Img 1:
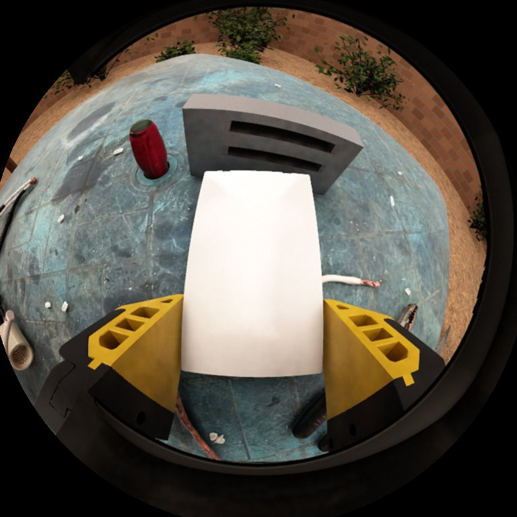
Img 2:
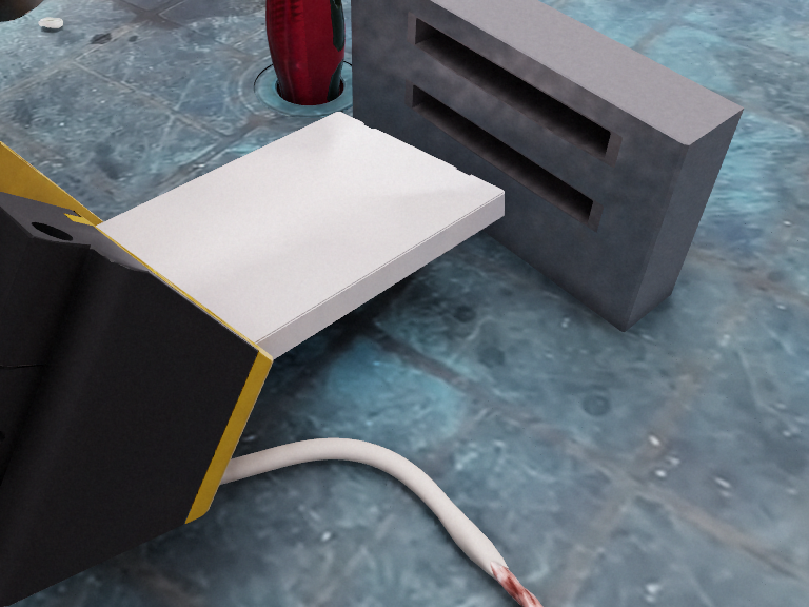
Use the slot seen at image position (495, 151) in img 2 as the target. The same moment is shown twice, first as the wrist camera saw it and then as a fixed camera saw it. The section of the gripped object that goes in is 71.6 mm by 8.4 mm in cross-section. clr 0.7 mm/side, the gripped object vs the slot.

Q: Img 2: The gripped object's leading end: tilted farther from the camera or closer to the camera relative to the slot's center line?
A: farther
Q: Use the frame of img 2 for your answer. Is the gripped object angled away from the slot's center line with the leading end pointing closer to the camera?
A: no
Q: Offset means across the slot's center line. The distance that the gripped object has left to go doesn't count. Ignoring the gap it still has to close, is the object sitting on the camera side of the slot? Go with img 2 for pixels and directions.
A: No
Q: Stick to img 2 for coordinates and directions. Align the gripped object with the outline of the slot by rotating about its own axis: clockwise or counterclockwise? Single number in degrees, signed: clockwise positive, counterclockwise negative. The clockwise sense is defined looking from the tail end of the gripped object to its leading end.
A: 9.7
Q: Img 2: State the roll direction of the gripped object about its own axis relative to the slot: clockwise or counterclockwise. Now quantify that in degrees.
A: 9.7° counterclockwise
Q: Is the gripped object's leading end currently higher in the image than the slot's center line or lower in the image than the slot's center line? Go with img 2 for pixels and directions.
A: higher
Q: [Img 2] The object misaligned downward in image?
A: No
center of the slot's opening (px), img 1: [275, 158]
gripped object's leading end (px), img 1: [256, 174]
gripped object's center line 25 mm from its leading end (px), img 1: [256, 203]
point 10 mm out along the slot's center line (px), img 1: [275, 167]
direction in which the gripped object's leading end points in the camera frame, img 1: [0.02, -0.95, 0.31]
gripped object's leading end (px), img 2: [417, 158]
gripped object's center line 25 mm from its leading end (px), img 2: [353, 192]
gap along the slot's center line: 19.4 mm
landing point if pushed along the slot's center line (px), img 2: [463, 132]
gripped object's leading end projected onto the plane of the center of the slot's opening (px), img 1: [258, 155]
